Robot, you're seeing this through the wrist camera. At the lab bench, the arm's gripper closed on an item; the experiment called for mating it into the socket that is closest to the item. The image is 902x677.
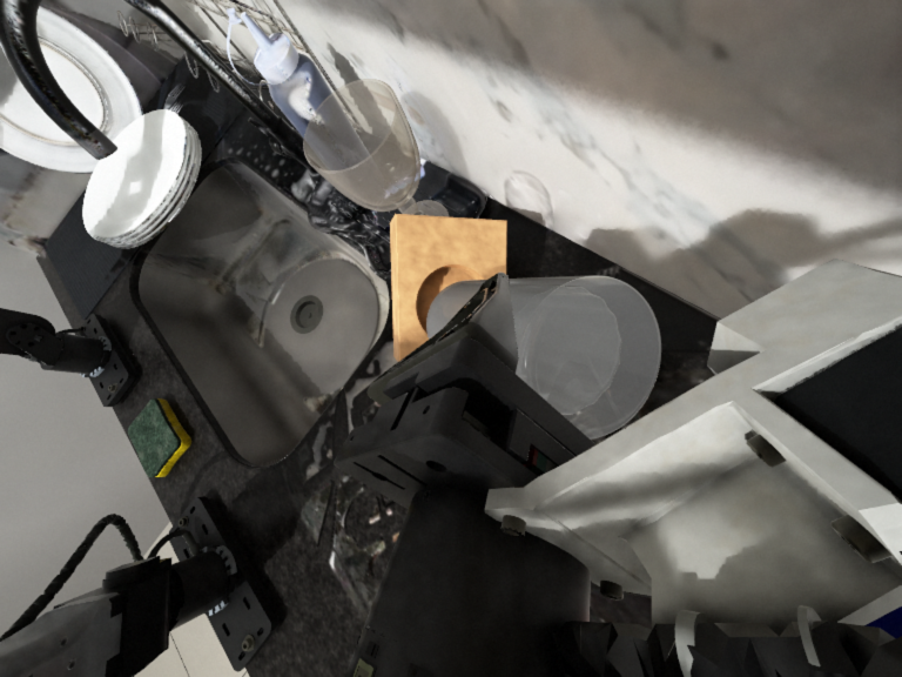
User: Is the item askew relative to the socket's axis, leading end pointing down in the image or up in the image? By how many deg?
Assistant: 1° up
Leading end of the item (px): x=468, y=323
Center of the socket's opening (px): x=455, y=305
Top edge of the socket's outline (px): x=461, y=265
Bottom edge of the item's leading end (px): x=461, y=365
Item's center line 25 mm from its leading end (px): x=479, y=327
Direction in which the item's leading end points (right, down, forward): [-0.28, -0.14, 0.95]
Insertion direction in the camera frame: [-0.29, -0.12, 0.95]
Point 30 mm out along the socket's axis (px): x=466, y=306
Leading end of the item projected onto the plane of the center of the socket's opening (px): x=451, y=320
